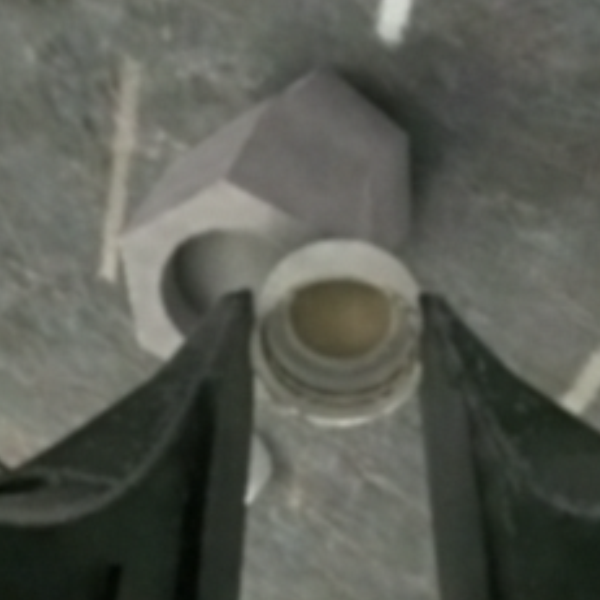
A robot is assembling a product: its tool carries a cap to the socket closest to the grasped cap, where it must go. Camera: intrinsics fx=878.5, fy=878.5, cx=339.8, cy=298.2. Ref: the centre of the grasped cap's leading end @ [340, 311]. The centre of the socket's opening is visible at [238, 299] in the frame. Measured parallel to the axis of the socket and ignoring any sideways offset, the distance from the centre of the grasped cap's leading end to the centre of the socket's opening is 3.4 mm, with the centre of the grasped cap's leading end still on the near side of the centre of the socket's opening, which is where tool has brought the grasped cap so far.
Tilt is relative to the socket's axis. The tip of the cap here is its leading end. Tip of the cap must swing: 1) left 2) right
2
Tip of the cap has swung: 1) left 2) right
1
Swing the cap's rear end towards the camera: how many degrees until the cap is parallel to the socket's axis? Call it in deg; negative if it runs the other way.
-6
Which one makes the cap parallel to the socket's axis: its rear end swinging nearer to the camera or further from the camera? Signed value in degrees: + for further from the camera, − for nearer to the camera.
+6
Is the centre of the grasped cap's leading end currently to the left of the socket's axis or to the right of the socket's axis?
Right
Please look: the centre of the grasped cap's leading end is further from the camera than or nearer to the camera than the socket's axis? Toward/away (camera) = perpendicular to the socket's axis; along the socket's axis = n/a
Nearer
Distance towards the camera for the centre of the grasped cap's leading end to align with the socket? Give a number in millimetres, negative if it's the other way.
-7.1
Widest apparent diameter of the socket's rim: 164 px
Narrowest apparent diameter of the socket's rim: 132 px
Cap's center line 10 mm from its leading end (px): [339, 339]
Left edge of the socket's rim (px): [160, 274]
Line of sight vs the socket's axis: 36 deg
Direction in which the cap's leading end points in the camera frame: [0.01, -0.48, 0.88]
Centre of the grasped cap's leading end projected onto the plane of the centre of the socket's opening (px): [343, 300]
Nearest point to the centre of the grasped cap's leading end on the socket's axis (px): [234, 309]
